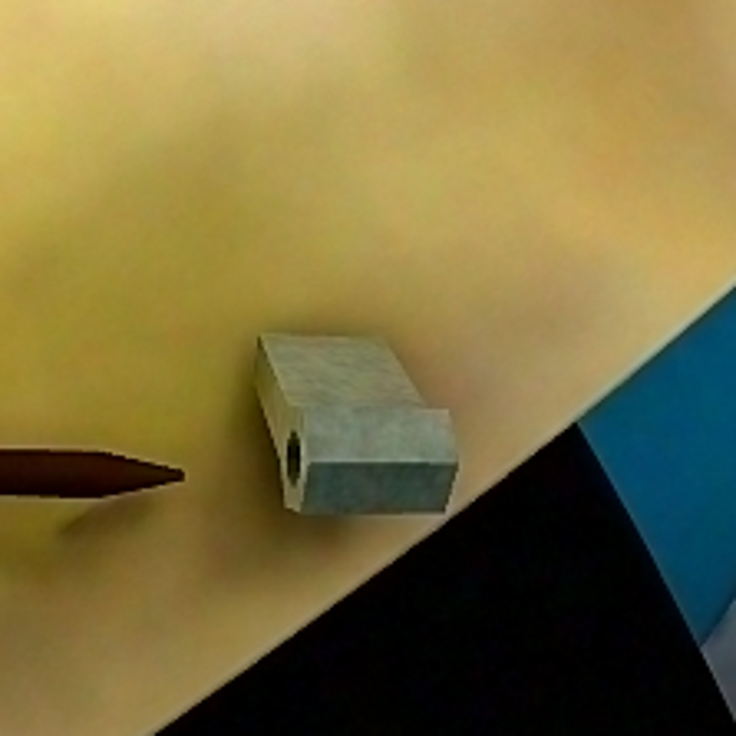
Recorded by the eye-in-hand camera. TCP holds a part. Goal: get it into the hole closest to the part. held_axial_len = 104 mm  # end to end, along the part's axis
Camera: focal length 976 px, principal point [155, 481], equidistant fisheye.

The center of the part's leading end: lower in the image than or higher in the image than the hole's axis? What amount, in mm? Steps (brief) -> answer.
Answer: Leading end at [183, 475], hole at [293, 458]
Gap along the axis ≈ 23.2 mm
Pushed straight in, it lands at [295, 475]
Its miss has a component of 17.3 px down in the image
Scale that way ≈ 4.83 px/mm
Offset = 17.3 / 4.83 = 3.6 mm
Answer: lower, 3.6 mm

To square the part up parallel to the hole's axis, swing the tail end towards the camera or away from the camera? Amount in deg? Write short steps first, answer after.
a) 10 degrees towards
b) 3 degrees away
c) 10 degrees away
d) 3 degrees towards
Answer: If it were straight, the part would be seen about 82° from end-on
It's seen about 92° from end-on
Its tail end leans 92 - 82 = 10° away from the camera, so its leading end points towards the camera
Answer: a
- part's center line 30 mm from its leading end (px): [37, 473]
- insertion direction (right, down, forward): [0.99, 0.00, 0.11]
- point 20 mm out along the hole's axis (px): [198, 458]
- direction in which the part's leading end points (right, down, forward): [1.00, 0.02, -0.06]
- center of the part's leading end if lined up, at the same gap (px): [182, 458]
